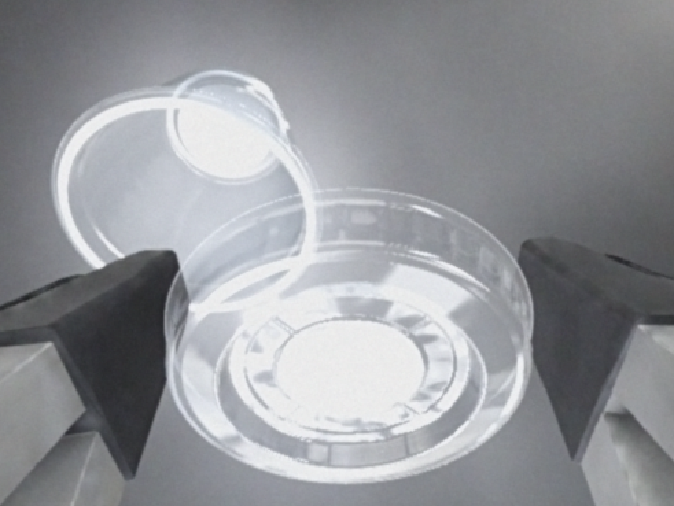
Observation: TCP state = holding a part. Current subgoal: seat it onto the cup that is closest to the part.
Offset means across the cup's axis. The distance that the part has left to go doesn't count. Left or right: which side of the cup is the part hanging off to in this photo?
right
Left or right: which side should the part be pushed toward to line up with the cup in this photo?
left
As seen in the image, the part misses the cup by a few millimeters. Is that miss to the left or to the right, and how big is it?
To the right, 25.8 mm
